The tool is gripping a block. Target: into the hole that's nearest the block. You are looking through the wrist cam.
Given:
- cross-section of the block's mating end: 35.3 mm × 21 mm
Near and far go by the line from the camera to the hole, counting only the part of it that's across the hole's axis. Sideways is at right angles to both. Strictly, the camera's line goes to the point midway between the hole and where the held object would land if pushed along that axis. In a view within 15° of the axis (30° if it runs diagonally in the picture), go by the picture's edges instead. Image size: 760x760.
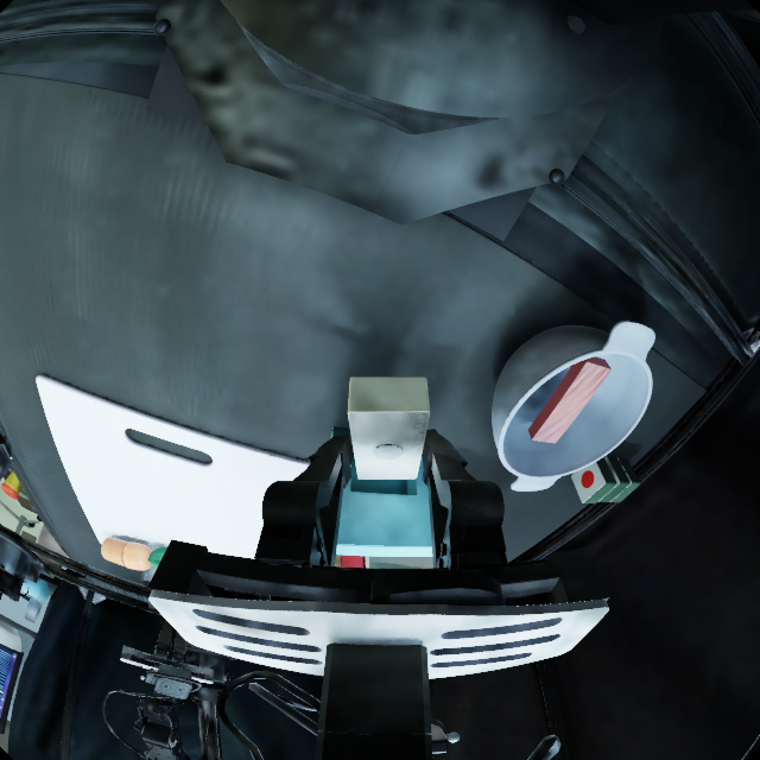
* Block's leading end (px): [387, 464]
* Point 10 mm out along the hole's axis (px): [387, 467]
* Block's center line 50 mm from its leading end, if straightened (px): [409, 420]
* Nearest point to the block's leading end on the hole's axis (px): [386, 469]
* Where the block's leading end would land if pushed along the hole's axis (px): [384, 469]

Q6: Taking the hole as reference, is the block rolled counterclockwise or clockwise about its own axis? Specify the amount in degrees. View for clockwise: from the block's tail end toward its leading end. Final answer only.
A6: Clockwise, 1°

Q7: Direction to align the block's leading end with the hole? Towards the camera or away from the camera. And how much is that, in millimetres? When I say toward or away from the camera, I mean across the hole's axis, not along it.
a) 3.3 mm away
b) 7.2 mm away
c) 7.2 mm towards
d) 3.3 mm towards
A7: d

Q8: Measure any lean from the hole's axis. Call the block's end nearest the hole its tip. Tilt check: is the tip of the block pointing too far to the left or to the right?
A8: right

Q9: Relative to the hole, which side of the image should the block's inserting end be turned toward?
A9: Left
